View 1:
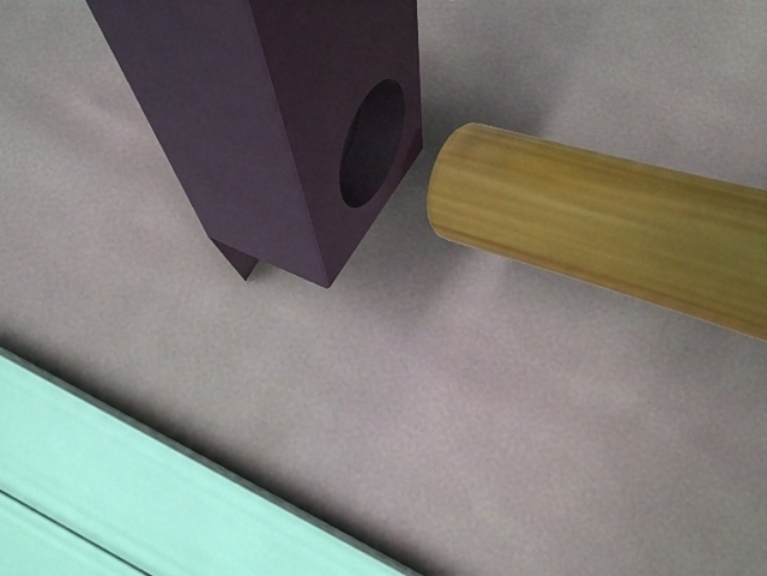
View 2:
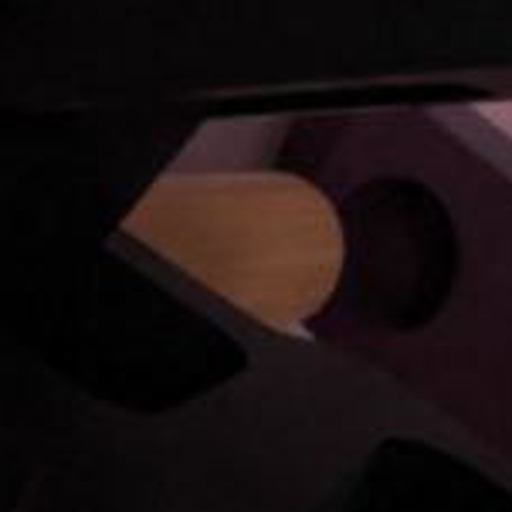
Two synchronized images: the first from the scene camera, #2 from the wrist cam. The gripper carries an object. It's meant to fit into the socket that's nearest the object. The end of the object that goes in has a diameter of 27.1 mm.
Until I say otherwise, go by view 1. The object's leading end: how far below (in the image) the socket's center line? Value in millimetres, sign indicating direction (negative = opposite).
+1
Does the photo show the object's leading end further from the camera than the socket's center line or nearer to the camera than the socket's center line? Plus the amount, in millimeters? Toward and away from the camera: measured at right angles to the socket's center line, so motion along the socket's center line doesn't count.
Further, 15 mm
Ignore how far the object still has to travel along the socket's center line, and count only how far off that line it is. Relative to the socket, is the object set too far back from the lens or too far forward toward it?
Too far back from the lens, 15 mm.
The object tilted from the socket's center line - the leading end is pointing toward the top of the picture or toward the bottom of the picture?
Down
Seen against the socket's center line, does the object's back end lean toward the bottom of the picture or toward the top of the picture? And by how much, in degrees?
Up, 4 degrees
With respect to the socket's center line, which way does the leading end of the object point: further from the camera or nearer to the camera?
Further
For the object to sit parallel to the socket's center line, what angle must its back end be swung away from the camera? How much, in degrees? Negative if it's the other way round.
+12
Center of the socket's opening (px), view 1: (373, 145)
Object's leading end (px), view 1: (455, 180)
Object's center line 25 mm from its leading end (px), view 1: (557, 208)
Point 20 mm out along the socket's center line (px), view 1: (458, 174)
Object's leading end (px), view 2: (276, 248)
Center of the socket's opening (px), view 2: (389, 253)
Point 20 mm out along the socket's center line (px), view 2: (333, 253)
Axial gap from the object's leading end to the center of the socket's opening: 16 mm
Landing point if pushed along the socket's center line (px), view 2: (323, 248)
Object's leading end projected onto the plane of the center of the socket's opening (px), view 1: (395, 159)
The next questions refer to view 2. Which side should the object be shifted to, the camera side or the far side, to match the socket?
The camera side, 15 mm.
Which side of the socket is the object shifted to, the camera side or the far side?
The far side, 15 mm.
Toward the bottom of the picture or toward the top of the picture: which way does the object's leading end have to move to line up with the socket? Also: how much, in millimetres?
Down, 1 mm
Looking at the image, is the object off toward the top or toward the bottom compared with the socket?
It's off toward the top of the image.
